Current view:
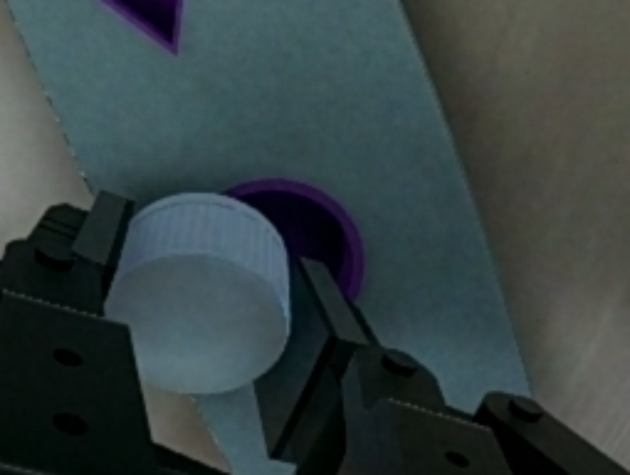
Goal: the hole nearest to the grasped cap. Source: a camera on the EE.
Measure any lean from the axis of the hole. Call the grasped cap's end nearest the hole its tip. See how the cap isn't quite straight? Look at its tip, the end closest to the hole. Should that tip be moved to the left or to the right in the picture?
Left
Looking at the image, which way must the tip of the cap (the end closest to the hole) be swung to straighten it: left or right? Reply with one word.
left
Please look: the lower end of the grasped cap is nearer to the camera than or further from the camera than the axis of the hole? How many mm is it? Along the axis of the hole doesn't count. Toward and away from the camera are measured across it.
nearer, 5.5 mm
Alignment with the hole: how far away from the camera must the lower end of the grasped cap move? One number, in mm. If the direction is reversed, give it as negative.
5.5
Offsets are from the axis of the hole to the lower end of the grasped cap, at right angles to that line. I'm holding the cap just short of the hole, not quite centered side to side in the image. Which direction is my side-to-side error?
Leftward.
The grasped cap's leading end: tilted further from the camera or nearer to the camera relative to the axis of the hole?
nearer
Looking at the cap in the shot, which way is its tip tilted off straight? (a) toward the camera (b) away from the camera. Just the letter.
a
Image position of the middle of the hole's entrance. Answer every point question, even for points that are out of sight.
(270, 270)
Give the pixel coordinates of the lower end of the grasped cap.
(201, 266)
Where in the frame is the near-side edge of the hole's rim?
(267, 190)
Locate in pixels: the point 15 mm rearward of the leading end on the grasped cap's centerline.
(195, 319)
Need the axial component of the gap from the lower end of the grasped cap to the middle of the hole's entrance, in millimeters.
10.5 mm
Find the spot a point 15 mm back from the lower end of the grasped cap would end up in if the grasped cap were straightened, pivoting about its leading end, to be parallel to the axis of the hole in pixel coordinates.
(198, 300)
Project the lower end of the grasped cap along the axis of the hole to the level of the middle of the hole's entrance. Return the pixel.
(202, 247)
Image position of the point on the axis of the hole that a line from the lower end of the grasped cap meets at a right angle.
(274, 291)
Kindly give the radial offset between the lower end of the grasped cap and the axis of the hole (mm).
14.0 mm
